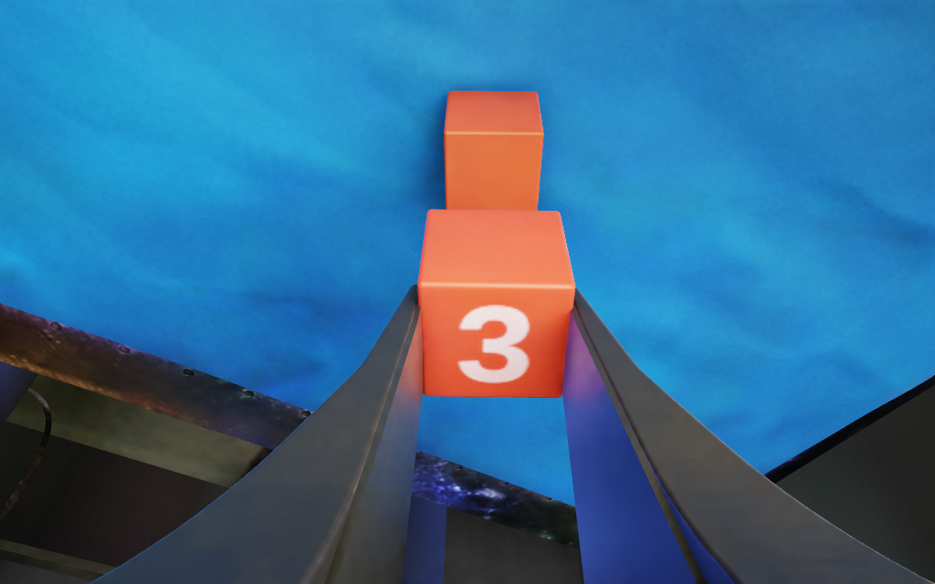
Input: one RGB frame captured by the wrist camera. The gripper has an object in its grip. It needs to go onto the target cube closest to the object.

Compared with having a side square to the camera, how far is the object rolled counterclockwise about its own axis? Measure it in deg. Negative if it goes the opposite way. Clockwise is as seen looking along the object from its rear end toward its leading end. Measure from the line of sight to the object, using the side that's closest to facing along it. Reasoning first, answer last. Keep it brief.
Across its leading end, its midline runs from (428, 263) to (554, 264)
Square to the camera, that would run from (429, 266) to (555, 262)
So it's rolled about 3° clockwise
Answer: -3
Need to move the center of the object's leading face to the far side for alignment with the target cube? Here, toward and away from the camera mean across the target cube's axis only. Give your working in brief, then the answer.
Leading end at (491, 264), target cube at (492, 176)
Gap along the axis ≈ 55.4 mm
Pushed straight on, it lands at (490, 149)
Its miss has a component of 26.6 px to the near side
Scale that way ≈ 2.89 px/mm
Offset = 26.6 / 2.89 = 9.2 mm
Answer: yes
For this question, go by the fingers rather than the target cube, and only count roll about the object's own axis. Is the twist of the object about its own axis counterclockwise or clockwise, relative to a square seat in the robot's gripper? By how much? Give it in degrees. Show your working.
Across its leading end, its midline runs from (428, 263) to (554, 264)
Square in the fingers, that would run from (428, 263) to (554, 265)
So it's rolled about 0°
Answer: 0°
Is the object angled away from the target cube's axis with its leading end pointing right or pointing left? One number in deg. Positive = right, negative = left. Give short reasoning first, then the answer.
Leading end at (491, 264)
20 mm back along its center line: (493, 315)
If it were straight, that would be at (492, 322)
The difference has a component of 0.8 px right
At about 4.71 px/mm, that's 0.8 / 4.71 = 0.2 mm
Its rear end leans asin(0.2 / 20) = 1° that way, so its leading end points left
Answer: -1
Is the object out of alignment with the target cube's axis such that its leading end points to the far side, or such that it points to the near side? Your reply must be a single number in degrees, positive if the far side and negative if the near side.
5
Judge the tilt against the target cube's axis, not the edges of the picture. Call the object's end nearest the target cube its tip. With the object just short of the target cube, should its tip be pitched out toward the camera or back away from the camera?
Out toward the camera
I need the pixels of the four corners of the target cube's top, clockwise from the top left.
(443, 131), (544, 132), (537, 216), (445, 215)
